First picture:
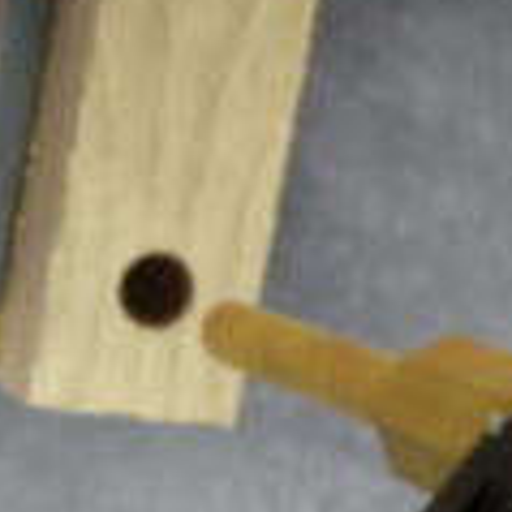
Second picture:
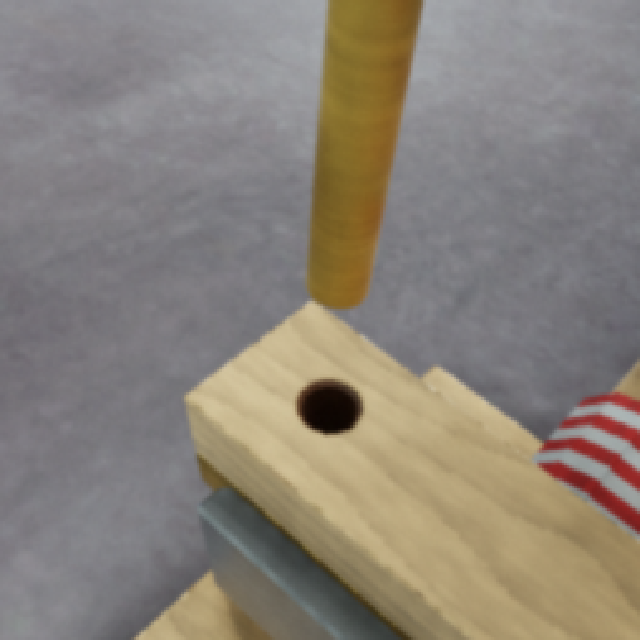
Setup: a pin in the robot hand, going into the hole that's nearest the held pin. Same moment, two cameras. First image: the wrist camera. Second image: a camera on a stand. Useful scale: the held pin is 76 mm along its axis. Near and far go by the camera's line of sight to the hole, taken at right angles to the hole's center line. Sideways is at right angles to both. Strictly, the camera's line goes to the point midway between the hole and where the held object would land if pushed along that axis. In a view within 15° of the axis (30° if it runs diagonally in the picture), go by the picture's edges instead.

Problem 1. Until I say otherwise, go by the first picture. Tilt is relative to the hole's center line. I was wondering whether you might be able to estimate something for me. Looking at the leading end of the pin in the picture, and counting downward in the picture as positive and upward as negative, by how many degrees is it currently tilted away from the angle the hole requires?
+3°
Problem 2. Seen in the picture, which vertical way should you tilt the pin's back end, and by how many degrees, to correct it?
Down, 3°
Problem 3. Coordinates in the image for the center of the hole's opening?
[157, 290]
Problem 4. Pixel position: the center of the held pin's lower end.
[226, 330]
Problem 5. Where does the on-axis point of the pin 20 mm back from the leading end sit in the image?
[318, 366]
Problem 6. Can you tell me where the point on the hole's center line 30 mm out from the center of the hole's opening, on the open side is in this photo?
[274, 355]
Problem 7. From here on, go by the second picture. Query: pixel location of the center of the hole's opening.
[329, 405]
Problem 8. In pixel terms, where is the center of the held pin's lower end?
[336, 294]
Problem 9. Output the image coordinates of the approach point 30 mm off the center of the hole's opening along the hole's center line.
[347, 191]
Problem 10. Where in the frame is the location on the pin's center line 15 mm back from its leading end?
[353, 162]
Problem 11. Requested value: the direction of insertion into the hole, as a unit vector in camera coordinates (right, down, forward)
[-0.11, 0.52, 0.85]
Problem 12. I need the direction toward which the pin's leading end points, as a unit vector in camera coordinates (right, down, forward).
[-0.14, 0.48, 0.86]
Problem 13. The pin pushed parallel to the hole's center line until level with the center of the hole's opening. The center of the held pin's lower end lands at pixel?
[327, 405]
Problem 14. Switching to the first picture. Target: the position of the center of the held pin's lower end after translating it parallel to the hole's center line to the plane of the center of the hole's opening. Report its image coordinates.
[158, 293]
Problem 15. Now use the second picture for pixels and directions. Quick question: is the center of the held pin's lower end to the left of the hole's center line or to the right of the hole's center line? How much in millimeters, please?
0.3 mm left
